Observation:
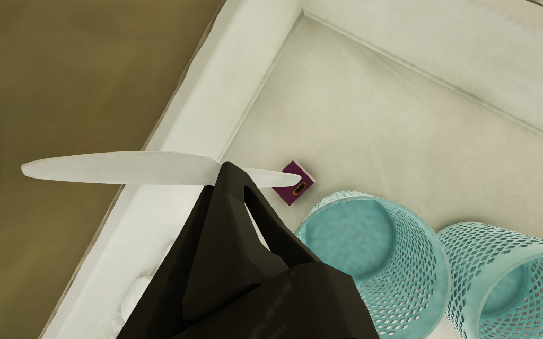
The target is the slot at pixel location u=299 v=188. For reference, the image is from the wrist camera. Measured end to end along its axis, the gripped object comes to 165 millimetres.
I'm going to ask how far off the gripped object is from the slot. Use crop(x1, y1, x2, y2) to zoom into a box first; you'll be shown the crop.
crop(250, 140, 350, 240)
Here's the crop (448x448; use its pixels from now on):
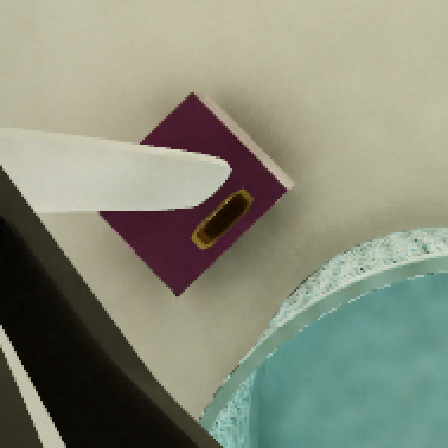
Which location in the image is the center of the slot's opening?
(222, 219)
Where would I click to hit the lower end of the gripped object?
(214, 184)
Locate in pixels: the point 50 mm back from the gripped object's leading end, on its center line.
(60, 171)
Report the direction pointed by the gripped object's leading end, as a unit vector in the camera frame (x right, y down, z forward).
[0.48, 0.07, 0.88]
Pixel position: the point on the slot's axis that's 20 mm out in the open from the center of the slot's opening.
(212, 226)
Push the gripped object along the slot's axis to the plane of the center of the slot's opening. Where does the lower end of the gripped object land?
(232, 177)
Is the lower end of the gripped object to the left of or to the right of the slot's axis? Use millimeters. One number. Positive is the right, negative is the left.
+2
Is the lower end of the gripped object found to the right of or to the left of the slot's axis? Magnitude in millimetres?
right, 2 mm
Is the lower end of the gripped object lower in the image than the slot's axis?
no
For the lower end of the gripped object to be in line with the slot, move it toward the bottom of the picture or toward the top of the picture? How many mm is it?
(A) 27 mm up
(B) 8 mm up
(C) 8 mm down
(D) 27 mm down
C
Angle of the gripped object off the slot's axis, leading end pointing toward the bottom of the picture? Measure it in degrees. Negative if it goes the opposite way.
+4
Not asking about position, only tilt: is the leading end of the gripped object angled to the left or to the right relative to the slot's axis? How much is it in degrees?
right, 18°
